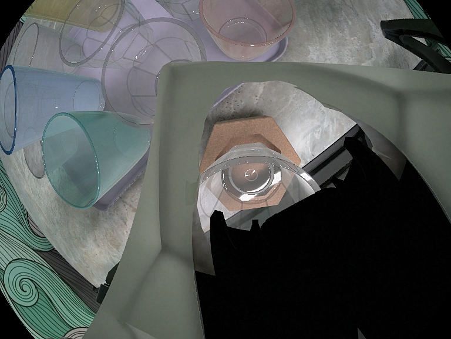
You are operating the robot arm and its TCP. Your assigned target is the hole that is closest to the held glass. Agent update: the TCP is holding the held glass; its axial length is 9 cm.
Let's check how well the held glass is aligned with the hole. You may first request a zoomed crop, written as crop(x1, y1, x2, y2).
crop(160, 110, 320, 270)
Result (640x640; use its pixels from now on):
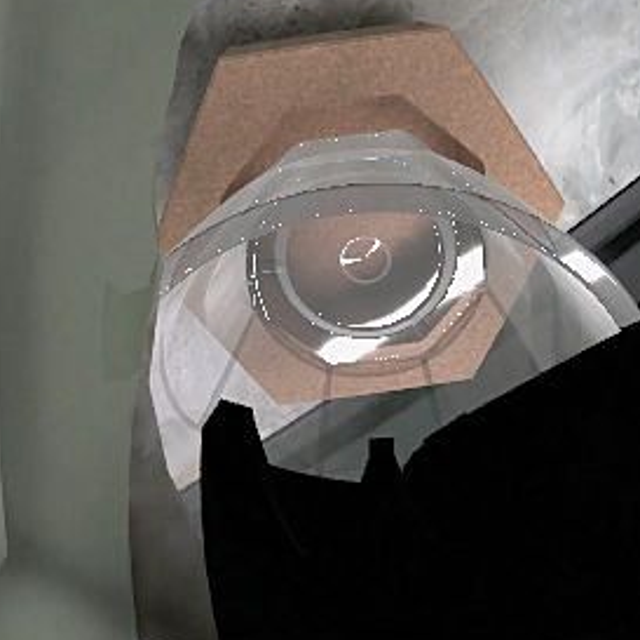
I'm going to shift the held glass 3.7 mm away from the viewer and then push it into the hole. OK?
Not yet. That move goes the wrong way. Swing the held glass's rear end 4 degrees to the right and 2 degrees away from the viewer, pivoting on its leading end. Shift the held glass 3.7 mm toward the viewer. Then guide it straight in.
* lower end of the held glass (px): (365, 254)
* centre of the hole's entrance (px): (359, 232)
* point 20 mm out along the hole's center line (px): (368, 261)
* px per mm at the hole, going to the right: 3.9
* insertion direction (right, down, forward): [0.03, -0.33, 0.94]
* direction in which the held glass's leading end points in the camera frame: [0.11, -0.32, 0.94]
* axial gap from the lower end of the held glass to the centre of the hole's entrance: 6.4 mm
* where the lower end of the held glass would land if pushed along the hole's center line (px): (362, 245)
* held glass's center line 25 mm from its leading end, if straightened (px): (377, 295)
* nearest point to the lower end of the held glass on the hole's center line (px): (362, 241)
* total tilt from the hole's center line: 5 degrees
